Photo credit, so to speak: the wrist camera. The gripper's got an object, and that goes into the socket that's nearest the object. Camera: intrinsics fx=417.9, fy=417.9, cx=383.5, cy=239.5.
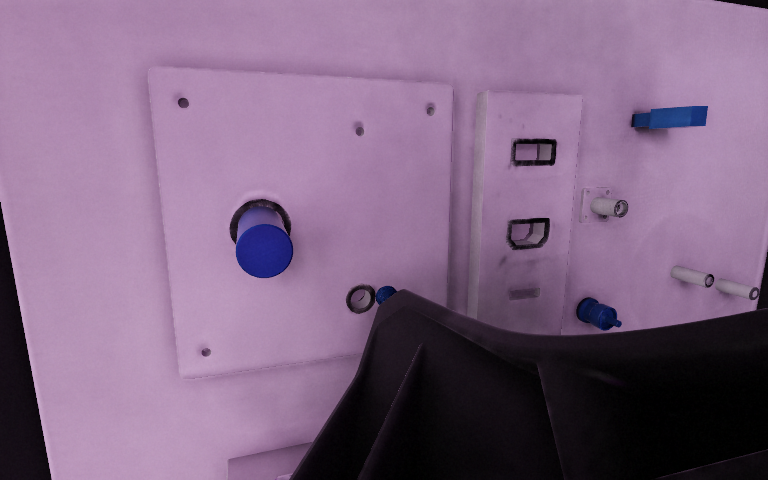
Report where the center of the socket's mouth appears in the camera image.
(360, 299)

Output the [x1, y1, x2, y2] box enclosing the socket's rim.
[350, 289, 370, 309]

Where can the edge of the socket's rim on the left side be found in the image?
(350, 300)

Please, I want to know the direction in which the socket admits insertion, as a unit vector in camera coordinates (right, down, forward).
[-0.31, -0.19, 0.93]

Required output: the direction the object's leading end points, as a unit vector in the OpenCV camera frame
[-0.29, -0.23, 0.93]

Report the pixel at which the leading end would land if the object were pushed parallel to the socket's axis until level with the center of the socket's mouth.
(368, 277)

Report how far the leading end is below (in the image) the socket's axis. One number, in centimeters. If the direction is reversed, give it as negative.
-0.9

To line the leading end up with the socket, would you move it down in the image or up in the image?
Down

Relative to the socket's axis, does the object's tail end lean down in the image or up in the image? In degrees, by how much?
Can't tell exactly from this view: somewhere between 4° up and 27° down. I'd look again from closer, or from another side.

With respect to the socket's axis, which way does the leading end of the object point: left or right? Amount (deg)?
Can't tell exactly from this view: probably between 9° left and 21° right. A closer look or another angle would help.
